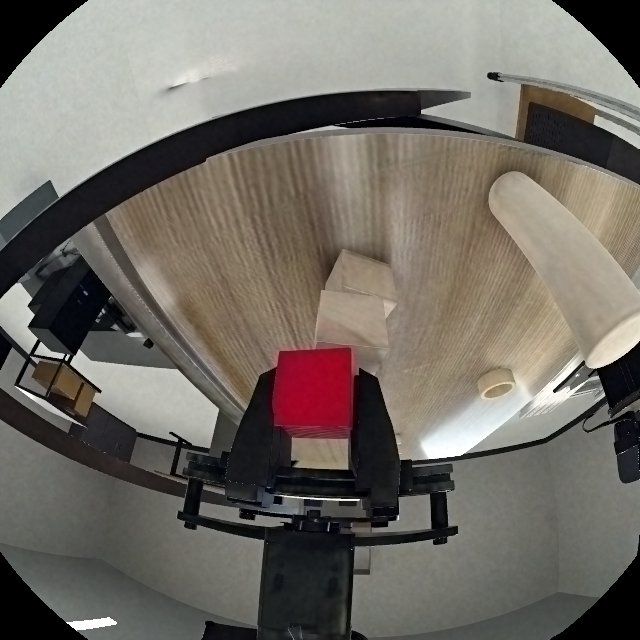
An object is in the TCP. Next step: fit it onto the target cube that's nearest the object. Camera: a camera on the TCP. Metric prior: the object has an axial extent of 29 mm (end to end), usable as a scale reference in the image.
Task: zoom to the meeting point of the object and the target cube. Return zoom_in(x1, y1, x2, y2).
zoom_in(180, 230, 430, 480)
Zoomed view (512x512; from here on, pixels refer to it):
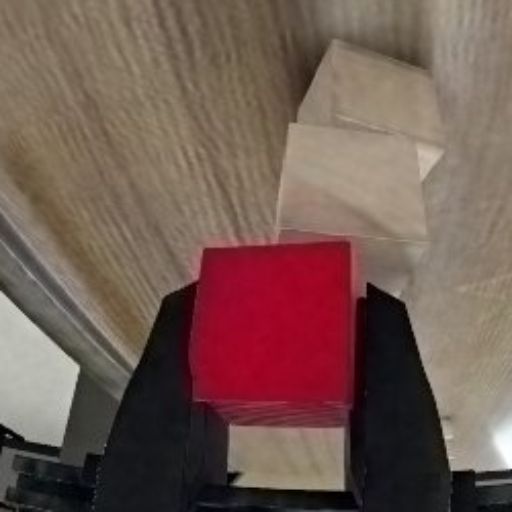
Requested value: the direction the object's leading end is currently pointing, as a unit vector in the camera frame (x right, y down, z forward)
[0.05, -0.84, 0.55]
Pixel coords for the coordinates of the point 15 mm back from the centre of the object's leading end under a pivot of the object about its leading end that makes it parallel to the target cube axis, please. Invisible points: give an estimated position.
(284, 341)
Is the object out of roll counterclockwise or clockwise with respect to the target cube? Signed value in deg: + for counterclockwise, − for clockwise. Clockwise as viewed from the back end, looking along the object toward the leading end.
+18
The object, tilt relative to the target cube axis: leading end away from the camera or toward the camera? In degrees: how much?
Toward, 7 deg
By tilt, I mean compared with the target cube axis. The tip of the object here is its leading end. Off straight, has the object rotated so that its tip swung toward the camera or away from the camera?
Toward the camera
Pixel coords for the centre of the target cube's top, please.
(342, 275)
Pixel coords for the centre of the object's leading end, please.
(289, 275)
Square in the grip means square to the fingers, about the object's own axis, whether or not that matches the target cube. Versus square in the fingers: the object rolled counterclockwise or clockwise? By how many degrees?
Counterclockwise, 10 deg
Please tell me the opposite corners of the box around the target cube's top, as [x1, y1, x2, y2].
[267, 228, 429, 312]
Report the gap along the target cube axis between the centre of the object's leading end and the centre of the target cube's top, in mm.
3 mm
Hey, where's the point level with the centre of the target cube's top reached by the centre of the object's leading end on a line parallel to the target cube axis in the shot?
(290, 263)
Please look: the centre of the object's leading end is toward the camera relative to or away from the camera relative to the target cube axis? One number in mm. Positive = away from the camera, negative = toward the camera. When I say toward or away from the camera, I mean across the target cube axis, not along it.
-4
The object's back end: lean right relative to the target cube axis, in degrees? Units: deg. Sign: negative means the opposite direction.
+1
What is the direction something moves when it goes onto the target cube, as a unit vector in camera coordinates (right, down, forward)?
[0.07, -0.76, 0.65]
